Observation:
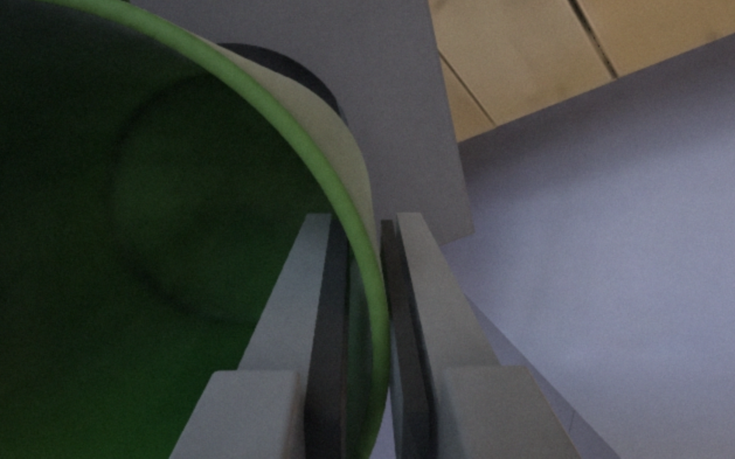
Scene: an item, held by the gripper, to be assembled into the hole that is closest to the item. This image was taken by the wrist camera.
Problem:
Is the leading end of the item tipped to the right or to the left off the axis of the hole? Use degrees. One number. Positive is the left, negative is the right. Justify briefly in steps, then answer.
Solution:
Leading end at x=239, y=203
50 mm back along its center line: x=174, y=253
If it were straight, that would be at x=230, y=308
The difference has a component of 60.2 px to the left
At about 5.42 px/mm, that's 60.2 / 5.42 = 11.1 mm
Its rear end leans asin(11.1 / 50) = 13° that way, so its leading end points to the right
Answer: -13

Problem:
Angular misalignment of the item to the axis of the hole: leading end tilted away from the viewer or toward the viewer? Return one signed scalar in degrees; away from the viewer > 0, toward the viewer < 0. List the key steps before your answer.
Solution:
Leading end at x=239, y=203
50 mm back along its center line: x=174, y=253
If it were straight, that would be at x=230, y=308
The difference has a component of 44.9 px toward the viewer
At about 4.28 px/mm, that's 44.9 / 4.28 = 10.5 mm
Its rear end leans asin(10.5 / 50) = 12° that way, so its leading end points away from the viewer
Answer: 12

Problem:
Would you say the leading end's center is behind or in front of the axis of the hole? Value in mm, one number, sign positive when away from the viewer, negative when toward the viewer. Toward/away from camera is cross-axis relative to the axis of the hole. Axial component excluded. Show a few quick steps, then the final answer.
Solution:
Leading end at x=239, y=203, hole at x=242, y=164
Gap along the axis ≈ 30.1 mm
Pushed straight in, it lands at x=243, y=166
Its miss has a component of 2.1 px away from the viewer
Scale that way ≈ 2.73 px/mm
Offset = 2.1 / 2.73 = 0.8 mm
Answer: 0.8

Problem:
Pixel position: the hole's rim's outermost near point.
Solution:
x=252, y=45

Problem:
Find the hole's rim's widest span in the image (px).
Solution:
240 px

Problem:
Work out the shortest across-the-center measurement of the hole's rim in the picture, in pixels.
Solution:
215 px

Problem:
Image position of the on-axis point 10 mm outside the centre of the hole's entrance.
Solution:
x=241, y=174

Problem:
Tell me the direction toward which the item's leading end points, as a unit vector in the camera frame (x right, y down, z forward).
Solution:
[-0.02, -0.24, 0.97]

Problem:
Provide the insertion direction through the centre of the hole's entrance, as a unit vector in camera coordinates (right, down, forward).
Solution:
[-0.20, -0.46, 0.86]

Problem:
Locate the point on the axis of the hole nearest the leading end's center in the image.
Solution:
x=238, y=200
